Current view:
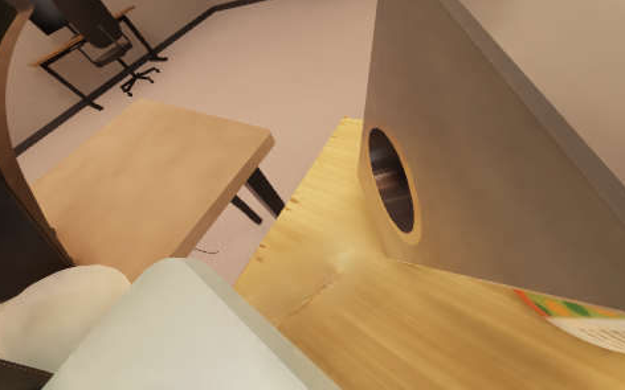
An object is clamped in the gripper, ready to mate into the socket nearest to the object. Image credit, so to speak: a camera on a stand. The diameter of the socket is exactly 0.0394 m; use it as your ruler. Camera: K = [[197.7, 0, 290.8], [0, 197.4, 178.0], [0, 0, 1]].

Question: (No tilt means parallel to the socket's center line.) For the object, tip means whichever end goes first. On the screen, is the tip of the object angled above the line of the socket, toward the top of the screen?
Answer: Yes

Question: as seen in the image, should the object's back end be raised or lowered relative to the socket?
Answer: it should be raised.

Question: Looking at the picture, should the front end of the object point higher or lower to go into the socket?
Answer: lower

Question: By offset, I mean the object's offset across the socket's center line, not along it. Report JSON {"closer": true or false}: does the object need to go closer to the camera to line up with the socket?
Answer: {"closer": false}

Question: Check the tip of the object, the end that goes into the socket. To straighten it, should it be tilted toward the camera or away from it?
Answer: Toward the camera

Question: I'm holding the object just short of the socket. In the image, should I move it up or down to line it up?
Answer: up
